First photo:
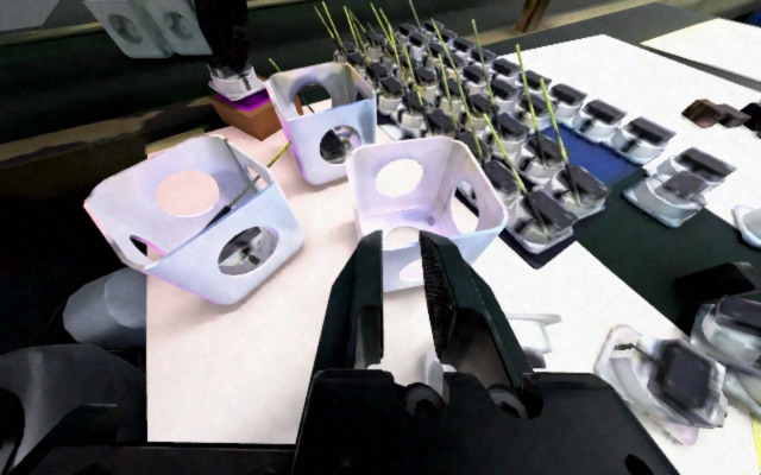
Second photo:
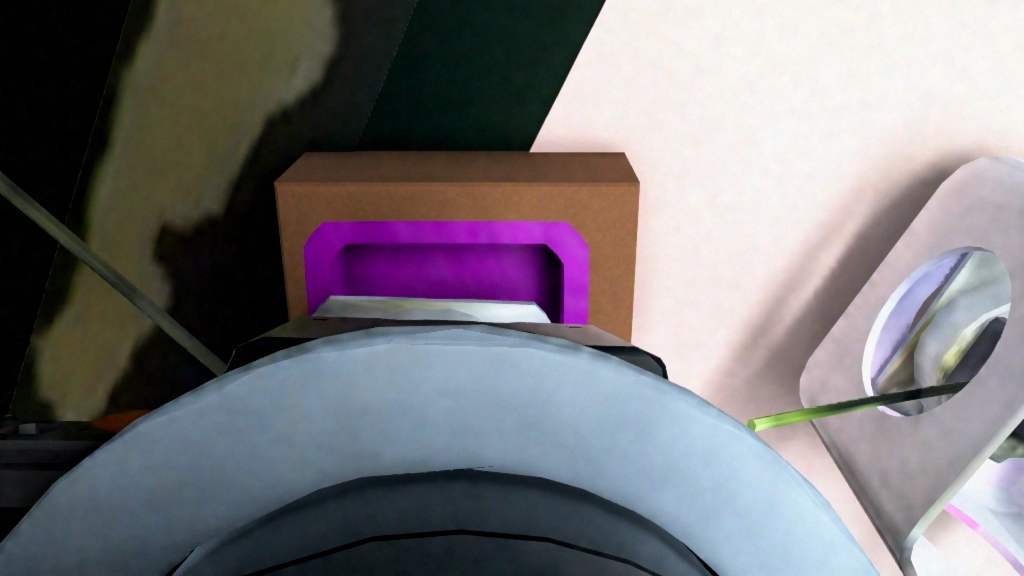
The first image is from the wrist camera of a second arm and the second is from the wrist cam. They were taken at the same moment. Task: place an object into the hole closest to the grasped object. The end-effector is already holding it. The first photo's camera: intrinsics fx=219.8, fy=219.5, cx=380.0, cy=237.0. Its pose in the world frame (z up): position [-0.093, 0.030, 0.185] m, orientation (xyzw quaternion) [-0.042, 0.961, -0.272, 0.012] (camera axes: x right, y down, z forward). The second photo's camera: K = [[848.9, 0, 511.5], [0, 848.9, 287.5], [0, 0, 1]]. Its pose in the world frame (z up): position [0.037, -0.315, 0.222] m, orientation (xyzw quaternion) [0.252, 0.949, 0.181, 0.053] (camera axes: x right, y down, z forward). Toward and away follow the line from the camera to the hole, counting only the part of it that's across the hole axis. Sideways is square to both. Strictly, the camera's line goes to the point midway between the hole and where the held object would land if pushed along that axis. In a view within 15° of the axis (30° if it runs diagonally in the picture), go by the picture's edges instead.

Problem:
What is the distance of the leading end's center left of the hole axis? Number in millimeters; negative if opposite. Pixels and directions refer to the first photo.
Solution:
8.7
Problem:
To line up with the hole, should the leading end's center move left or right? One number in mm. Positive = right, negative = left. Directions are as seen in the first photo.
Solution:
8.7
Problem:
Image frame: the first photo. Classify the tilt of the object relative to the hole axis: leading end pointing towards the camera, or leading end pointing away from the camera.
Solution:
away
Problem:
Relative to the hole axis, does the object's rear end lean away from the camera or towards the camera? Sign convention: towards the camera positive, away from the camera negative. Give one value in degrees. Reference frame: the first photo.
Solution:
3
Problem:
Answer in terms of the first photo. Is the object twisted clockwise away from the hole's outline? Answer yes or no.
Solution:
Yes
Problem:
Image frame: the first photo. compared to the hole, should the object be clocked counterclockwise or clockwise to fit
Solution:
counterclockwise
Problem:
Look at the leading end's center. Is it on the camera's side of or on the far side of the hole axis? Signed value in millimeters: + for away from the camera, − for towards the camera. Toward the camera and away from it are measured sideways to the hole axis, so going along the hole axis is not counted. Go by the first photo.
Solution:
-0.3
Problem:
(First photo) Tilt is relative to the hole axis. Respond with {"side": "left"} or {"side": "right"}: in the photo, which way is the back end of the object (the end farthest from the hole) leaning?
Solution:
{"side": "right"}
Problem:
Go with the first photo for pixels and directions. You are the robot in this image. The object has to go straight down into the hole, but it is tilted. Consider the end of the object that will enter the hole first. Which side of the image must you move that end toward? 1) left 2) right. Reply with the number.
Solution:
2
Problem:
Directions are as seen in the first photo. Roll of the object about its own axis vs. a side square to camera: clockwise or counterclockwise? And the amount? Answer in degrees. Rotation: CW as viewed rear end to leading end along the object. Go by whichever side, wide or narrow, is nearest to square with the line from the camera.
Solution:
23° counterclockwise
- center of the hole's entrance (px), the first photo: [250, 93]
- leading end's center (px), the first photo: [239, 86]
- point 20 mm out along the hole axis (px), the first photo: [242, 75]
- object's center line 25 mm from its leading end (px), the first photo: [227, 61]
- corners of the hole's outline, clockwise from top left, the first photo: [220, 95], [253, 80], [280, 91], [247, 109]
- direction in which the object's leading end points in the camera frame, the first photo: [-0.07, 0.50, 0.87]
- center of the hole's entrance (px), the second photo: [449, 344]
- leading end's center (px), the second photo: [430, 395]
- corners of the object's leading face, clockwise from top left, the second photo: [310, 291], [553, 299], [537, 488], [315, 485]
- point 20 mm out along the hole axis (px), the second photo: [441, 385]
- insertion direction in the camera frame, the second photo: [0.01, -0.37, 0.93]
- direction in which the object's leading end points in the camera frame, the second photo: [-0.07, -0.36, 0.93]
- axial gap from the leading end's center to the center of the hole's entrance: 9.9 mm
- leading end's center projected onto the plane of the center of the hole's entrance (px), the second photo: [434, 375]
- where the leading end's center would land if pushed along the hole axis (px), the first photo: [243, 95]
